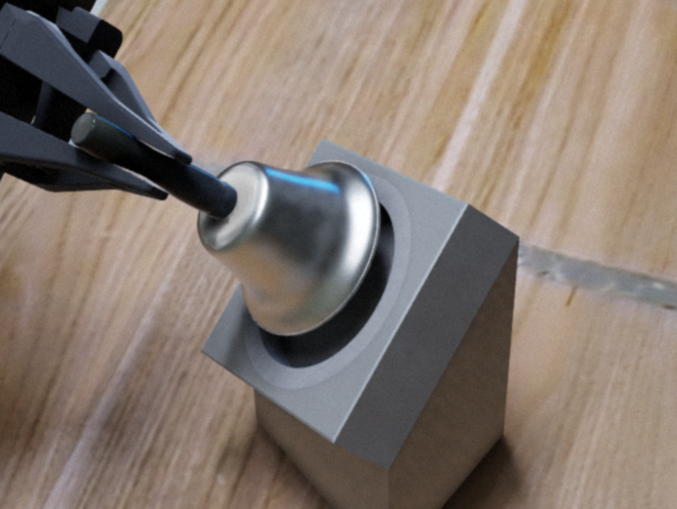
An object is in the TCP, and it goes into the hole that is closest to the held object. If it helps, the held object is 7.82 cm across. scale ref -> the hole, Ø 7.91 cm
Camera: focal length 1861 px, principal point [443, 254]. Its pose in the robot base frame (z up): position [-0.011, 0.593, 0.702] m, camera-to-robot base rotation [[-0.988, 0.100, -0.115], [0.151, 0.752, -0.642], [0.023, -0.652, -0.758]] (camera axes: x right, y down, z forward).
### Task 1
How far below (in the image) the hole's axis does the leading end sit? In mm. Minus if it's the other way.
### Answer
-8.4
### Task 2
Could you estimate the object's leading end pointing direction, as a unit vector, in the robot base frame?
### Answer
[-0.66, -0.08, -0.74]
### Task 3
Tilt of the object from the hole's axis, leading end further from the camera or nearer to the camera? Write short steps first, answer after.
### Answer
If it were straight, the object would be seen about 54° from end-on
It's seen about 50° from end-on
Its rear end leans 54 - 50 = 4° nearer to the camera, so its leading end points further from the camera
Final answer: further
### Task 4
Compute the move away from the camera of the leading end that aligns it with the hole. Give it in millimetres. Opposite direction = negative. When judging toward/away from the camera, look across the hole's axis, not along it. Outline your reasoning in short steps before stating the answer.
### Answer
Leading end at [311, 248], hole at [324, 279]
Gap along the axis ≈ 6.7 mm
Pushed straight in, it lands at [322, 254]
Its miss has a component of 14.1 px further from the camera
Scale that way ≈ 1.41 px/mm
Offset = 14.1 / 1.41 = 10.0 mm
Final answer: -10.0
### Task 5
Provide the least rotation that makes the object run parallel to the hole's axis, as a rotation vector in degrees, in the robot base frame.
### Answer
[3, 2, -3]
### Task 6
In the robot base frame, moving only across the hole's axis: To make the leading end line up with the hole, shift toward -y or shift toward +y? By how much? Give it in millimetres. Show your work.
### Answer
Move toward the bottom of the picture ≈ 8.4 mm, along [0.58, 0.60, -0.55]
Move further from the camera ≈ -10.0 mm, along [0.44, -0.80, -0.41]
y: 8.4 × 0.6 + -10.0 × -0.8 = 13.0 mm
Final answer: 13.0 mm +y
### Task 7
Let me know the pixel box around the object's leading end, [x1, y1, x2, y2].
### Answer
[244, 162, 382, 337]
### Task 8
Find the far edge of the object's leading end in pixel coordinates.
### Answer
[260, 219]
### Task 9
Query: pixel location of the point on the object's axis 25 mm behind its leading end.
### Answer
[269, 226]
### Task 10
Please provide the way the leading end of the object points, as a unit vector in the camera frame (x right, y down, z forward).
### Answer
[0.63, 0.36, 0.69]
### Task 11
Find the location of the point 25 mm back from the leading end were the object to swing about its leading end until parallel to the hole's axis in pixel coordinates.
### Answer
[268, 223]
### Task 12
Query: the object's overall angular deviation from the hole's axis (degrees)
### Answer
5
